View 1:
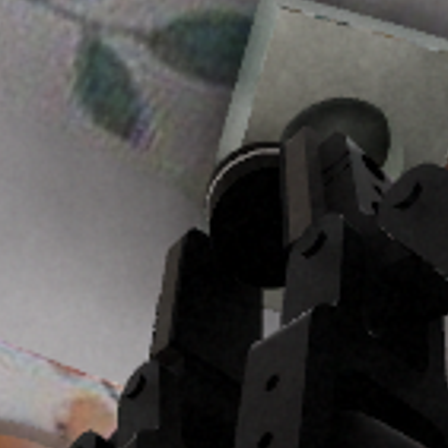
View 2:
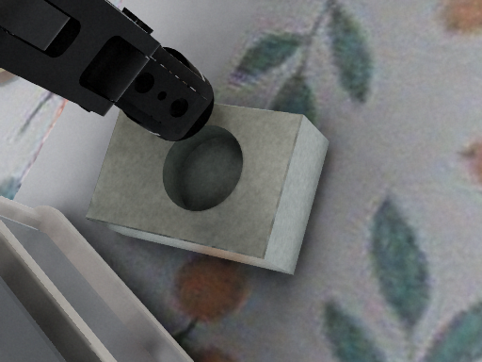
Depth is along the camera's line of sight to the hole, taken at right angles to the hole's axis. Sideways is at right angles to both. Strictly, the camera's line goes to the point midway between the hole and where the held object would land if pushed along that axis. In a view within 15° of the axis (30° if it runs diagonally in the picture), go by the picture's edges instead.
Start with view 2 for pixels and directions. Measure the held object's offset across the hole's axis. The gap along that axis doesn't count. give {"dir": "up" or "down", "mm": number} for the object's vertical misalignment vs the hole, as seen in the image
{"dir": "up", "mm": 13}
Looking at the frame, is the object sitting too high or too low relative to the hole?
Too high
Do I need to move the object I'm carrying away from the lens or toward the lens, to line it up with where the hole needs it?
I need to move it toward the lens.
